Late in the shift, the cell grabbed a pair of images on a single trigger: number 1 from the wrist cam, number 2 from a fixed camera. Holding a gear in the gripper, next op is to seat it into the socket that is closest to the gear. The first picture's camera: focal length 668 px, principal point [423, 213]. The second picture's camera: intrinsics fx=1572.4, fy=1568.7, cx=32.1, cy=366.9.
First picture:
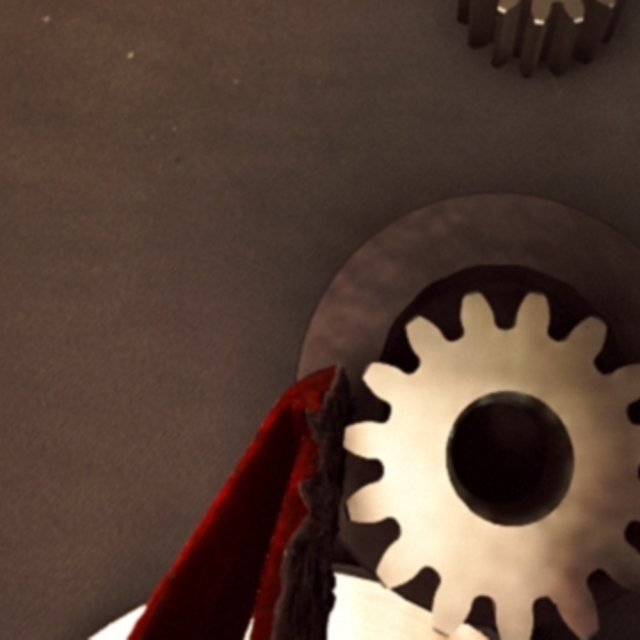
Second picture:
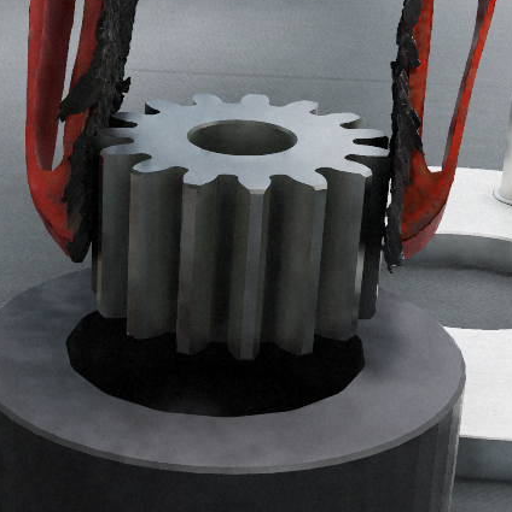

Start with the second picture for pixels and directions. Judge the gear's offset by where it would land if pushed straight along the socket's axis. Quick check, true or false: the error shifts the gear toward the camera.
False
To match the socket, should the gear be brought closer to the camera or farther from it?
Closer
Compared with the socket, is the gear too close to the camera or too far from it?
Too far
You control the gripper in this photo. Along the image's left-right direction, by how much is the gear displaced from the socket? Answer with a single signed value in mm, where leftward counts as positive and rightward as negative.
-2.4 mm
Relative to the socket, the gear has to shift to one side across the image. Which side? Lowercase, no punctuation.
left
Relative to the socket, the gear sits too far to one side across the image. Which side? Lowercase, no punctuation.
right
